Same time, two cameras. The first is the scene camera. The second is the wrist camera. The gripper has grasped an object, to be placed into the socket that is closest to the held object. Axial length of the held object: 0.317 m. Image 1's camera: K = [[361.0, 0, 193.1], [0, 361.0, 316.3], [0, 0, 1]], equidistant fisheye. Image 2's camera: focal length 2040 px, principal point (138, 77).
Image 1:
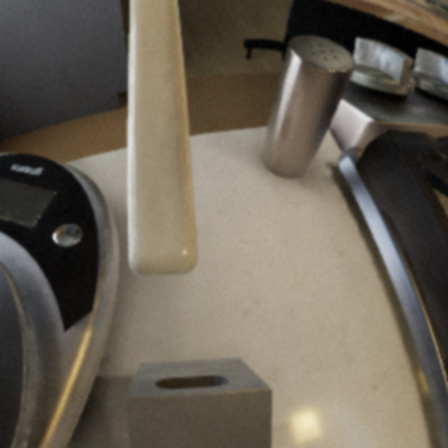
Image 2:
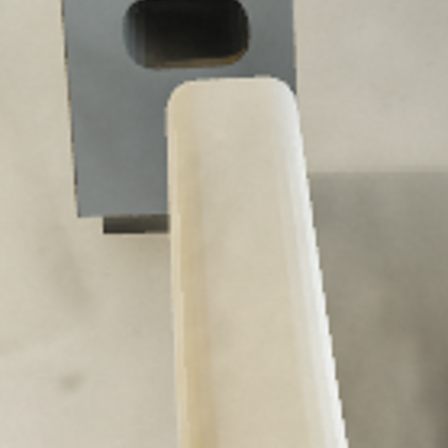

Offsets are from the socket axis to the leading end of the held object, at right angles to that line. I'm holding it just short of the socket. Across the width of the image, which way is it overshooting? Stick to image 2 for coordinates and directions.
To the right.

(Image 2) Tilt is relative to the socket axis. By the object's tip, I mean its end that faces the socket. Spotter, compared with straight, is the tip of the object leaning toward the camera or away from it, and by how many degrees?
Toward the camera, 9°
